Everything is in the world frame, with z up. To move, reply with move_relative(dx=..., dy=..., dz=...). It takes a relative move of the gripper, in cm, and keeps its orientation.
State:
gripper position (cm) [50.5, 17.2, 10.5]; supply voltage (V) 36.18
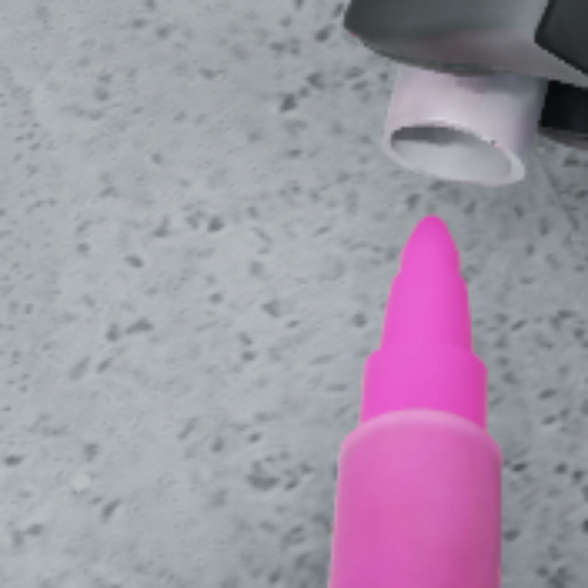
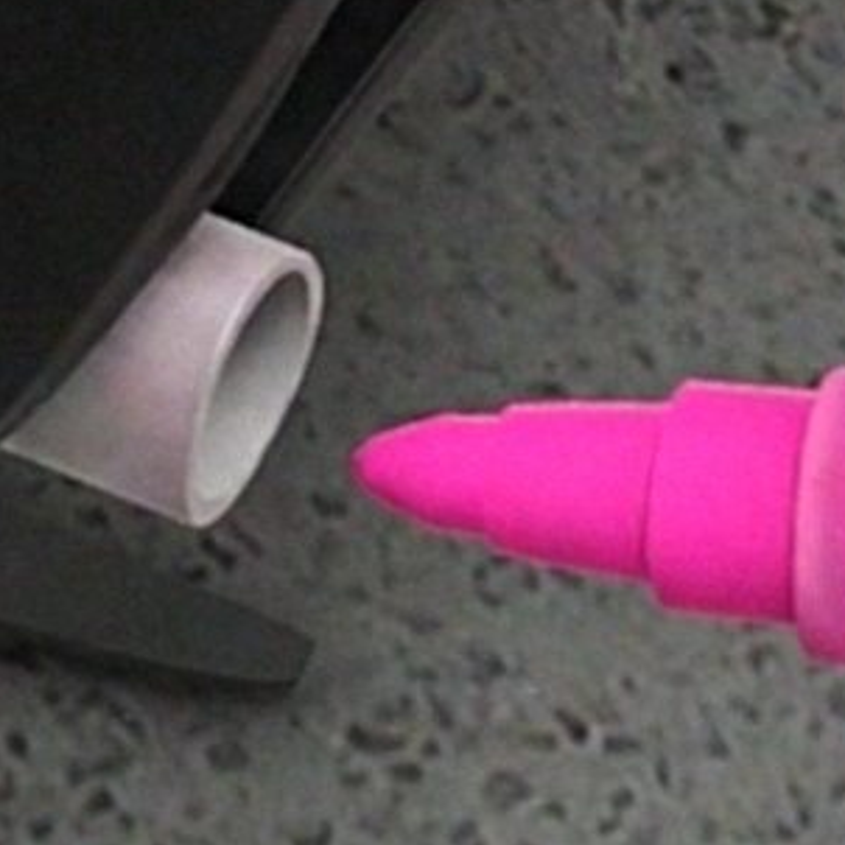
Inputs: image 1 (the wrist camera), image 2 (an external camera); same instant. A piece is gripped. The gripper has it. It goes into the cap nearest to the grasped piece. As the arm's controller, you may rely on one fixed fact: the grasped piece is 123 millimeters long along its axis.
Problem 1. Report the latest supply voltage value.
36.18 V

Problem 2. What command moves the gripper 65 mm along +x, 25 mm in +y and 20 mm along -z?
move_relative(dx=6.5, dy=2.5, dz=-2.0)
